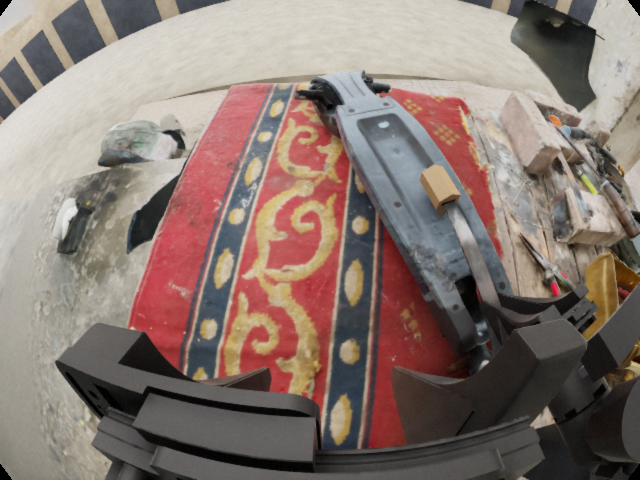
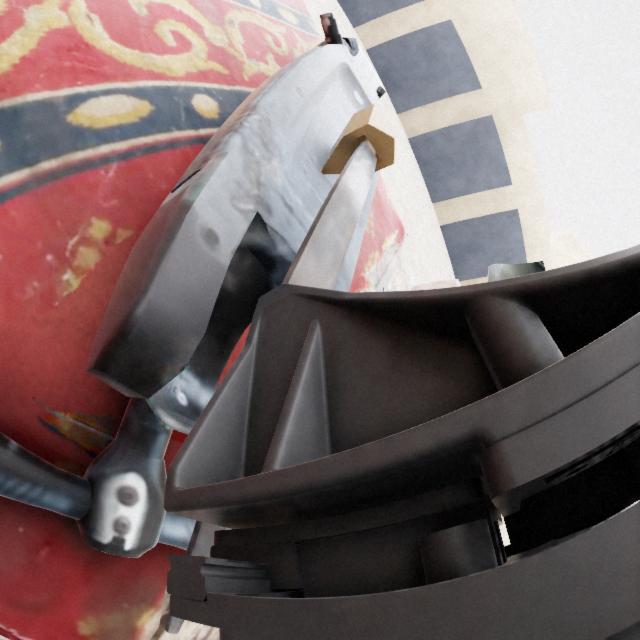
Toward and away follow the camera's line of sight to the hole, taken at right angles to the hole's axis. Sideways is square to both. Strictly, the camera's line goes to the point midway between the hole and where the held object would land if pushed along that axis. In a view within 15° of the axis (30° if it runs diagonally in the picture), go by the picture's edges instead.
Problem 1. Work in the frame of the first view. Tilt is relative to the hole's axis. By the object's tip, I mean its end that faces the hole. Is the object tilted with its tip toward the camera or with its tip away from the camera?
It's tilted 5° with its tip toward the camera.

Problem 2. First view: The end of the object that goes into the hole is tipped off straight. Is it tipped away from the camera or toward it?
toward

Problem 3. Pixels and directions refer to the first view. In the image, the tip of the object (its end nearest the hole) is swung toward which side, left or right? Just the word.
right

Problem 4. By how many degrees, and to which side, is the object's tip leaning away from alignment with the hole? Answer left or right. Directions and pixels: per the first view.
4 degrees, right

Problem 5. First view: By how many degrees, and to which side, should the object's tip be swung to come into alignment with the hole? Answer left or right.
4 degrees, left
